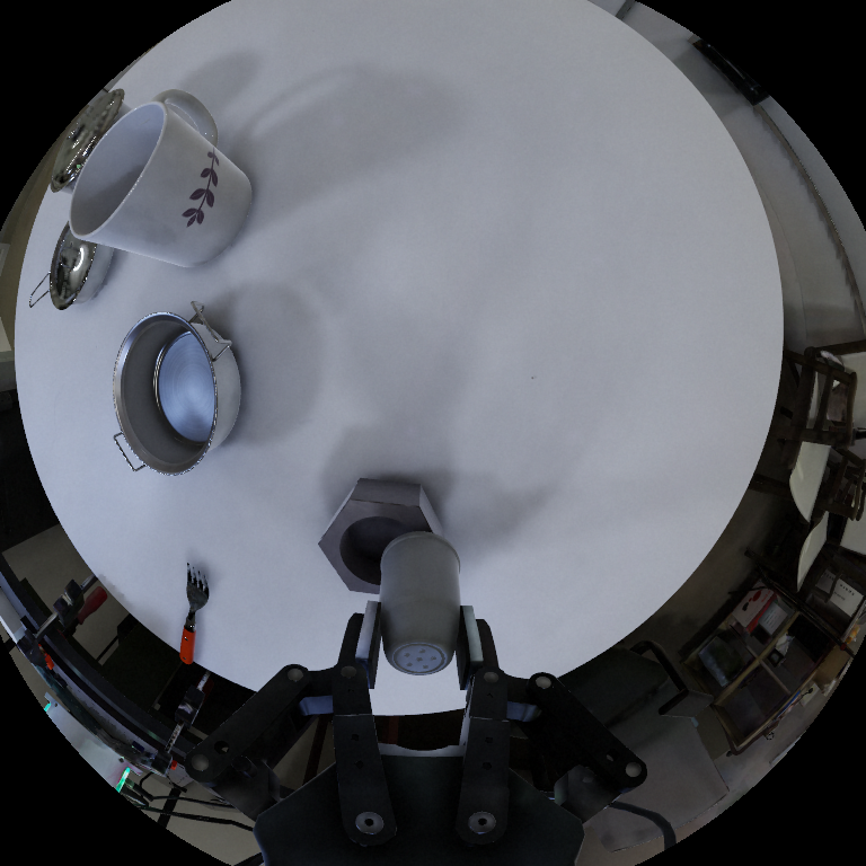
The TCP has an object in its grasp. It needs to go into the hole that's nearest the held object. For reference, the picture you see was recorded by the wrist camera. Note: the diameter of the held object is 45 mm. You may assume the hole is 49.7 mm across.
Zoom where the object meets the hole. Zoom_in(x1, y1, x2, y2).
zoom_in(280, 430, 580, 730)
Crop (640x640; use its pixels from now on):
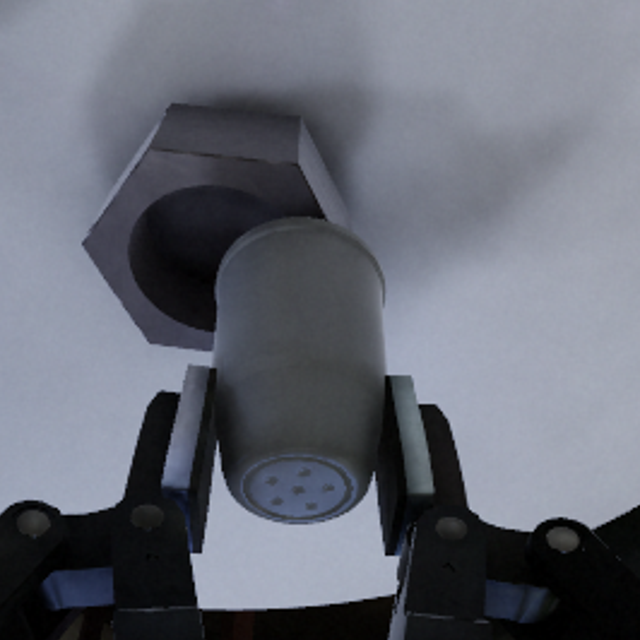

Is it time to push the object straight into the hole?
No. Shift the object 23.3 mm to the left. Then push it straight in.

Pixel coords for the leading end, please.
(300, 286)

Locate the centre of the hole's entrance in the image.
(216, 264)

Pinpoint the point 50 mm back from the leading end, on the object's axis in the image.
(298, 414)

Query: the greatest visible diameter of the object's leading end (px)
167 px

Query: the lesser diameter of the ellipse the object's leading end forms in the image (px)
134 px

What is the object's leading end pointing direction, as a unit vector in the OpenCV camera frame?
[-0.02, -0.20, 0.98]

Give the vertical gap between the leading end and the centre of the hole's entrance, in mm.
4.3 mm

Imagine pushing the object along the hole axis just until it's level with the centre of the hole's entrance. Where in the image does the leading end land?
(300, 277)
